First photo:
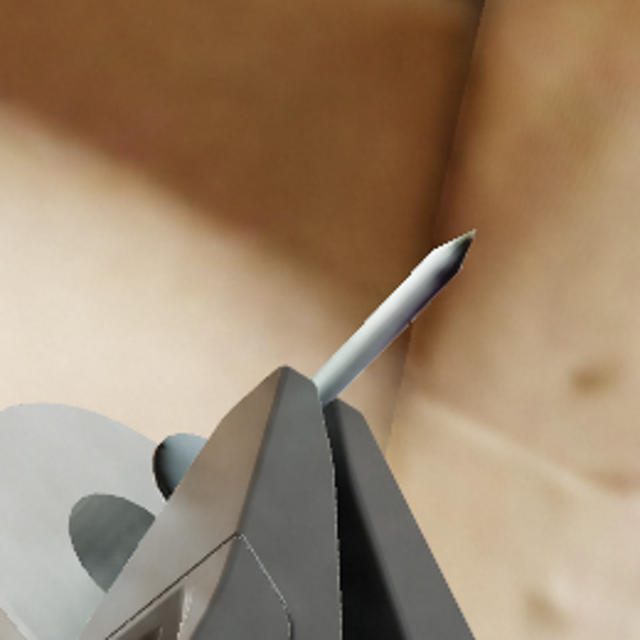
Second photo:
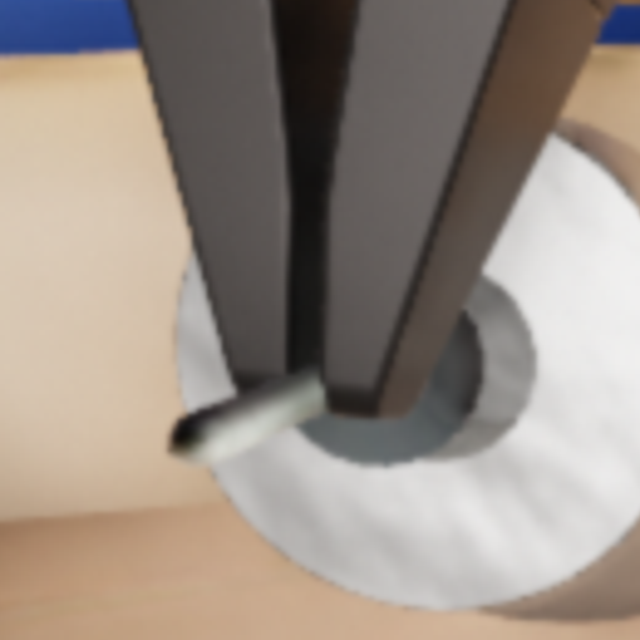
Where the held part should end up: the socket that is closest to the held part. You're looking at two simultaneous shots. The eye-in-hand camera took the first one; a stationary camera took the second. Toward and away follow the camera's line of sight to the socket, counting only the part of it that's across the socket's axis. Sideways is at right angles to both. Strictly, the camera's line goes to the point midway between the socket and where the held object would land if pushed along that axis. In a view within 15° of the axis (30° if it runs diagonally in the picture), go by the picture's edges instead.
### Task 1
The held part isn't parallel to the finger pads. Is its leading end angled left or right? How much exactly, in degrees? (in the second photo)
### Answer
left, 1°
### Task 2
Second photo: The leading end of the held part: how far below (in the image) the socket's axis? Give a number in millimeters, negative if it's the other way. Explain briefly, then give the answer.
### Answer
Leading end at x=382, y=361, socket at x=433, y=361
Gap along the axis ≈ 11.1 mm
Pushed straight in, it lands at x=418, y=347
Its miss has a component of 13.9 px up in the image
Scale that way ≈ 11.9 px/mm
Offset = 13.9 / 11.9 = 1.2 mm
Final answer: -1.2
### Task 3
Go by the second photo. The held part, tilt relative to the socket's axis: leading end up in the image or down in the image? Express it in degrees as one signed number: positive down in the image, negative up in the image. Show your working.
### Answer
Leading end at x=382, y=361
30 mm back along its center line: x=249, y=420
If it were straight, that would be at x=248, y=414
The difference has a component of 5.7 px down in the image
At about 16.54 px/mm, that's 5.7 / 16.54 = 0.3 mm
Its tail end leans asin(0.3 / 30) = 1° that way, so its leading end points up in the image
Final answer: -1
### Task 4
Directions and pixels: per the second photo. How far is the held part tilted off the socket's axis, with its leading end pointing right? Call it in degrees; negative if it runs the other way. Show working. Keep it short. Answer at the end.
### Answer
Leading end at x=382, y=361
30 mm back along its center line: x=249, y=420
If it were straight, that would be at x=248, y=414
The difference has a component of 0.0 px left
At about 16.67 px/mm, that's 0.0 / 16.67 = 0.0 mm
Its tail end leans asin(0.0 / 30) = 0° that way
Final answer: 0
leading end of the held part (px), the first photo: x=209, y=503
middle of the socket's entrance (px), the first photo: x=136, y=556
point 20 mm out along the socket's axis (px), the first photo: x=251, y=435
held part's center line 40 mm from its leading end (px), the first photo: x=467, y=231
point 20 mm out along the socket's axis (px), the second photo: x=368, y=390
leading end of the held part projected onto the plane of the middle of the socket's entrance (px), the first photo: x=146, y=568
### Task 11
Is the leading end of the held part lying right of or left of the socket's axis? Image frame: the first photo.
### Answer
right
